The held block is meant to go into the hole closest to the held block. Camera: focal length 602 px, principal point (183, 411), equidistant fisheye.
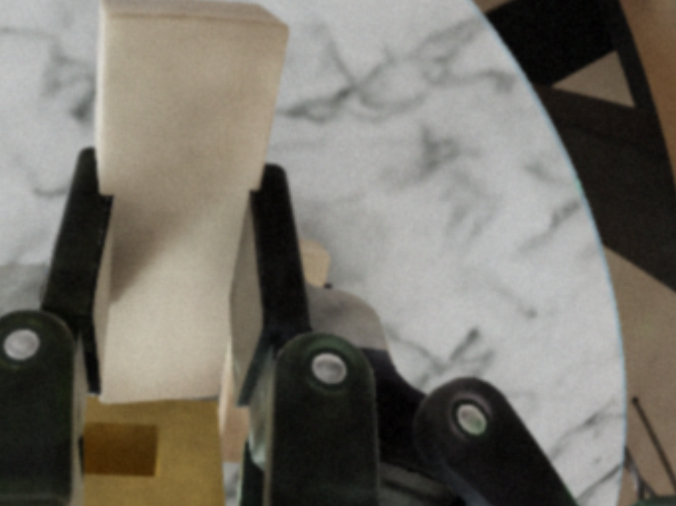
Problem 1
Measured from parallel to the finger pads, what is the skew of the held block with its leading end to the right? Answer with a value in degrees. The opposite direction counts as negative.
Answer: 0
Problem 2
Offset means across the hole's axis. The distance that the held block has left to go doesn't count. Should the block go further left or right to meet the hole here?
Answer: left
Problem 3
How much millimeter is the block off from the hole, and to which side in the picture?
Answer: 10.5 mm to the right
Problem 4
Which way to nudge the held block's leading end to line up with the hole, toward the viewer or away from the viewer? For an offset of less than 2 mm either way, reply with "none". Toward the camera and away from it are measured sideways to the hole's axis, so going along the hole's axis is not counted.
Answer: none
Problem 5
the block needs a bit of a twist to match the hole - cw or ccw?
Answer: cw
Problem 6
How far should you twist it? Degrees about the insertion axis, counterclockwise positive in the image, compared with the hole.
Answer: -9
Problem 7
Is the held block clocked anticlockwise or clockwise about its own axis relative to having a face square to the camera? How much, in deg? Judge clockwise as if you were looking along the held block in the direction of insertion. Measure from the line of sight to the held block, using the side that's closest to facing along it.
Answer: Anticlockwise, 12°
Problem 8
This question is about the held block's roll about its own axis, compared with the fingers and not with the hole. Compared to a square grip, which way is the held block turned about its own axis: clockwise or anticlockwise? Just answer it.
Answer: Anticlockwise
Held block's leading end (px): (155, 375)
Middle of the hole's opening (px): (107, 448)
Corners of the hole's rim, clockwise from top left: (58, 420), (160, 424), (159, 477), (51, 472)
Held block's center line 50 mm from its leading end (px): (175, 160)
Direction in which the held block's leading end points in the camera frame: [-0.10, 0.64, 0.76]
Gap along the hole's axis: 25.5 mm
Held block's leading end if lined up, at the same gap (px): (105, 376)
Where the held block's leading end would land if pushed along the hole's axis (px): (149, 446)
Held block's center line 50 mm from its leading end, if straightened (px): (173, 161)
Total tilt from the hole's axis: 1°
